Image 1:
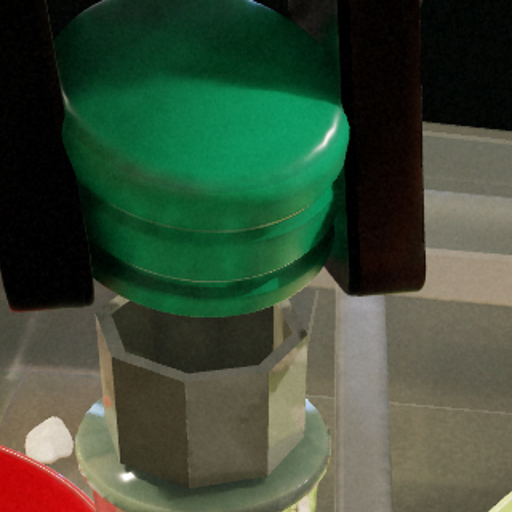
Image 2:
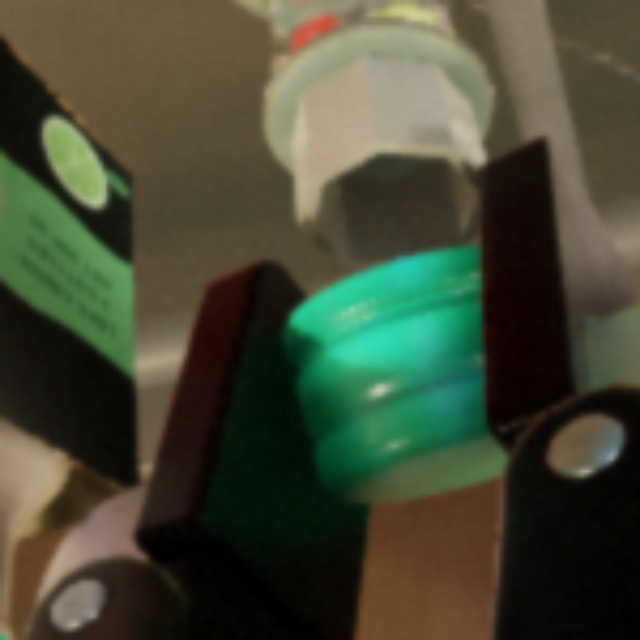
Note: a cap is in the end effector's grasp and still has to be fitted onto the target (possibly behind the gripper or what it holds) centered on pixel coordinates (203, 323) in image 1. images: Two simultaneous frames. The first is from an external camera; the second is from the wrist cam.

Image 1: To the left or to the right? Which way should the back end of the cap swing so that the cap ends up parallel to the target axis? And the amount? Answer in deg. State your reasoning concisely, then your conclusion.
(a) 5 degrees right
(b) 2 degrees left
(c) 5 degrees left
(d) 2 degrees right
Leading end at [199, 213]
10 mm back along its center line: [200, 136]
If it were straight, that would be at [196, 113]
The difference has a component of 3.7 px to the right
At about 11.8 px/mm, that's 3.7 / 11.8 = 0.3 mm
Its back end leans asin(0.3 / 10) = 2° that way, so its leading end points to the left
Answer: b

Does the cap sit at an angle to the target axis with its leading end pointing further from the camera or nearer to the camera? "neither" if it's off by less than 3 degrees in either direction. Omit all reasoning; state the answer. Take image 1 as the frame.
further

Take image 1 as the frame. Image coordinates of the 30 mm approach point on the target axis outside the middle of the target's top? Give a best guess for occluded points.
[194, 32]

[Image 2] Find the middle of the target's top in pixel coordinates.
[396, 210]

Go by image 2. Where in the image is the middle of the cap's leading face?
[412, 303]

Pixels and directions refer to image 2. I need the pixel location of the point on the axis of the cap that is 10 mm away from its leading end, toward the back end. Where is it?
[442, 399]

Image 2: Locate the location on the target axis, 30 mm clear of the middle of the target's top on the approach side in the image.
[442, 460]

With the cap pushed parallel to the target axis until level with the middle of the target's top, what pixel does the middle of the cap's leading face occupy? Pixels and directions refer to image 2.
[395, 210]

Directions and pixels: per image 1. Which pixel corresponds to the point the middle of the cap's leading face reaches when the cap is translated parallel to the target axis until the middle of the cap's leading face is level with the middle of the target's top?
[202, 323]
